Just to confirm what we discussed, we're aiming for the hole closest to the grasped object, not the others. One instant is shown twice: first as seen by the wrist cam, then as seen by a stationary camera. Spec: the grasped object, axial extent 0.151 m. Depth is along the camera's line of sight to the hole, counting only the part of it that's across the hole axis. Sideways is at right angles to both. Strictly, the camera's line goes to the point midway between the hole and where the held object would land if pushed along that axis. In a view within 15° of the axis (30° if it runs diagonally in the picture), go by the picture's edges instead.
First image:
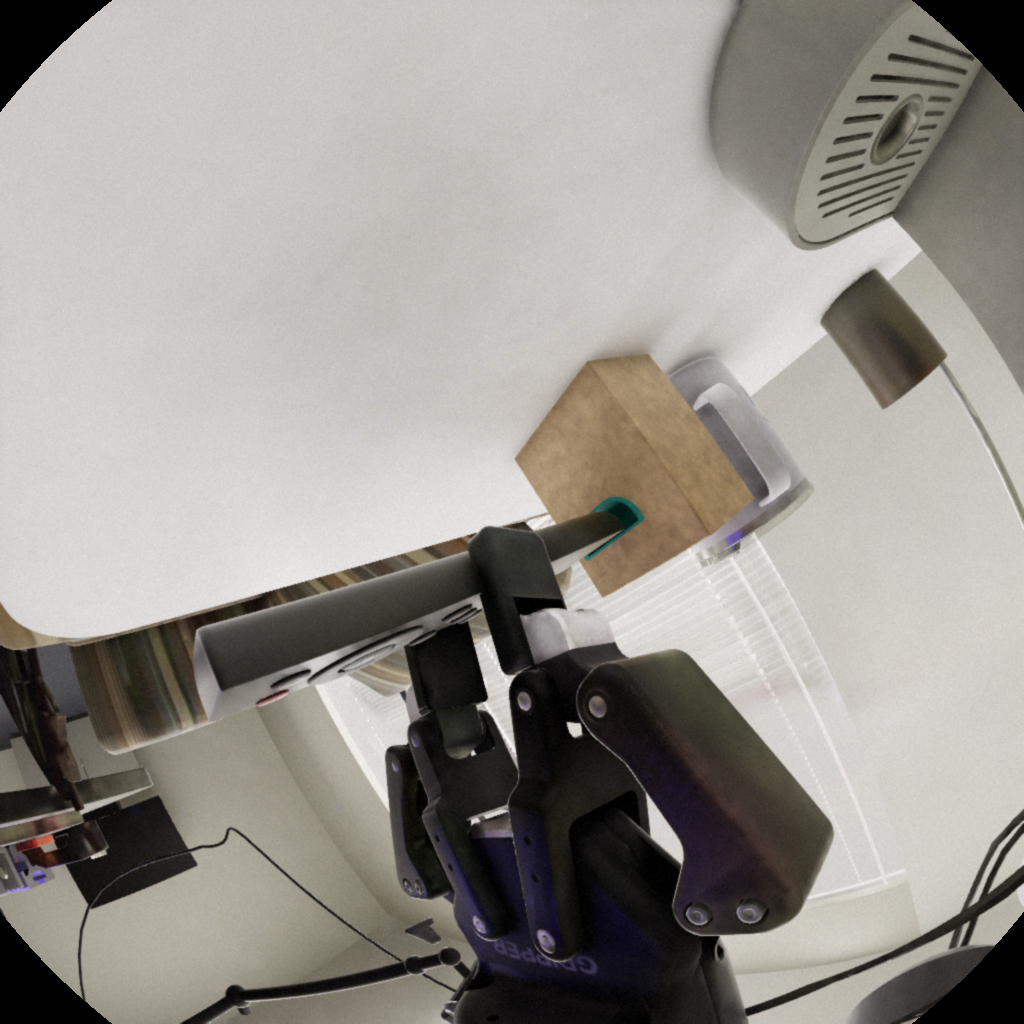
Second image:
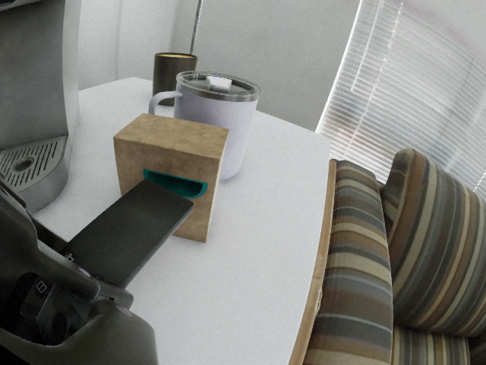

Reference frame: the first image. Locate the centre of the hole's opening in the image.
(603, 525)
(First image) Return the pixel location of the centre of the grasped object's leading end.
(584, 537)
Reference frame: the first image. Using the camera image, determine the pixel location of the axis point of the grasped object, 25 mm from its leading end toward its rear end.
(552, 550)
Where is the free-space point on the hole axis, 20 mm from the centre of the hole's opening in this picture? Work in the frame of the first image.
(572, 542)
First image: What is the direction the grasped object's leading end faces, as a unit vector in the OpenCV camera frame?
[0.60, -0.14, 0.79]
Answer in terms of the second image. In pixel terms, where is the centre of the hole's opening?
(174, 185)
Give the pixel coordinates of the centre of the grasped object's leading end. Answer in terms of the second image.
(169, 197)
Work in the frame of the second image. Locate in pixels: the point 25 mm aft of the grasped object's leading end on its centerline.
(143, 222)
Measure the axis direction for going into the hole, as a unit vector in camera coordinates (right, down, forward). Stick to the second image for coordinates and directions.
[0.06, -0.59, 0.80]
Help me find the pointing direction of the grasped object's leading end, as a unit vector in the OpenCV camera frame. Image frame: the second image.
[0.37, -0.51, 0.78]
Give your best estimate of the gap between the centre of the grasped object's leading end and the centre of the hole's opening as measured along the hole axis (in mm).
12.6 mm
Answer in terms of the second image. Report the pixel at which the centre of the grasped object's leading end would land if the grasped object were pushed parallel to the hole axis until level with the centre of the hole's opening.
(175, 185)
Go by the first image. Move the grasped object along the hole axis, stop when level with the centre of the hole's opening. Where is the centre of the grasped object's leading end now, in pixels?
(603, 527)
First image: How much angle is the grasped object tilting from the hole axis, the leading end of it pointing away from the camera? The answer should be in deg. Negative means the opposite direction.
18.3
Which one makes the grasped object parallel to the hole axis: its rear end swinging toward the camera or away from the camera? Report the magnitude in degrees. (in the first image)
away, 18.3°
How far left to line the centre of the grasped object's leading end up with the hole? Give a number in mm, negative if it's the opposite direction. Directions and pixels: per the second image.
0.5
